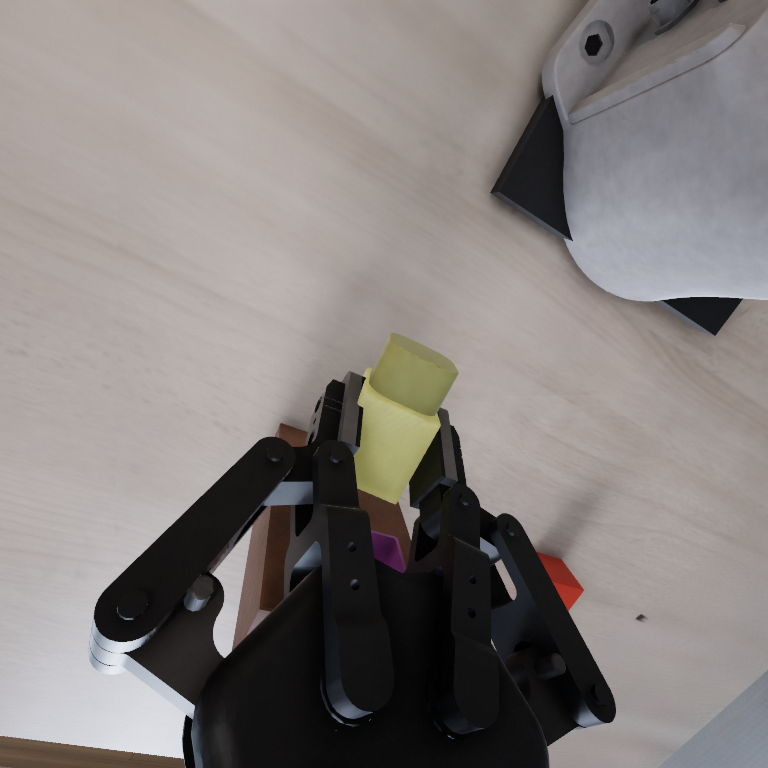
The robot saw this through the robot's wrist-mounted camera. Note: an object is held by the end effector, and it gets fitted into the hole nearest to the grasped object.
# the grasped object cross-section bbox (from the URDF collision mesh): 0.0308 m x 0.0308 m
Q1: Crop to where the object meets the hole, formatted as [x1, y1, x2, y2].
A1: [200, 270, 540, 610]
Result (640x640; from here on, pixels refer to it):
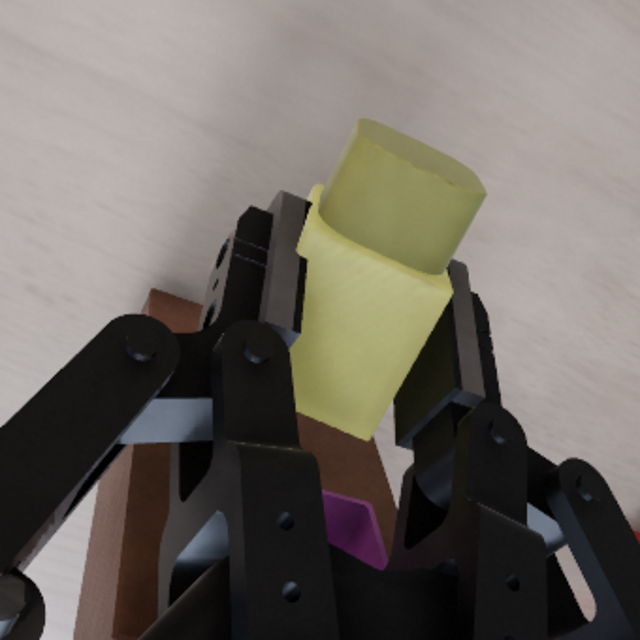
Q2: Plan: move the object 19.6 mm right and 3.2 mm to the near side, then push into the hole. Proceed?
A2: No. Turn the object 11° counterclockwise, as seen from its rear end. Then make that move, and push it straight in.
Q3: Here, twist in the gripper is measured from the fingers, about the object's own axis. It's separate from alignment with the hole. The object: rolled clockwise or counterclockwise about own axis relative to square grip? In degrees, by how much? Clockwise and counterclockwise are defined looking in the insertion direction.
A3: clockwise, 10°
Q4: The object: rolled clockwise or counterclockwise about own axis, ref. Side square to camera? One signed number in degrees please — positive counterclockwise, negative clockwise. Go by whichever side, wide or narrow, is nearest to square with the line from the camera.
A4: +10
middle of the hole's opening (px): (318, 538)
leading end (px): (304, 376)
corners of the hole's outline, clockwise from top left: (248, 473), (367, 505), (396, 611), (258, 579)
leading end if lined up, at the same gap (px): (381, 427)
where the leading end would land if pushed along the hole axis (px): (247, 486)
